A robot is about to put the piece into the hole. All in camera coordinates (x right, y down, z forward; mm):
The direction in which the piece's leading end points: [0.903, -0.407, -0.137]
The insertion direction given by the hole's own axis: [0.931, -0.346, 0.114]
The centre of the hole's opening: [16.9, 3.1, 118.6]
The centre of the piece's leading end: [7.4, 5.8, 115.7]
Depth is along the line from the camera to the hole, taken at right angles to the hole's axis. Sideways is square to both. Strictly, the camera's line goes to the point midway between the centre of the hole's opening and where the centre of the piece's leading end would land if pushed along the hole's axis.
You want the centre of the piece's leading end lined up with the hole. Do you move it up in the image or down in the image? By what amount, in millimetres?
Down, 1 mm
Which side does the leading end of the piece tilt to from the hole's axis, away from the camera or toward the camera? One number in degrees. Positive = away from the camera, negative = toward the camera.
-14.7
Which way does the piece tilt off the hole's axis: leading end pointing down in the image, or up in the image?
Up
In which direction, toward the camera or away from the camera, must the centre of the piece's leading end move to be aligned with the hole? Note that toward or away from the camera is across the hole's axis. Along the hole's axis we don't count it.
Away
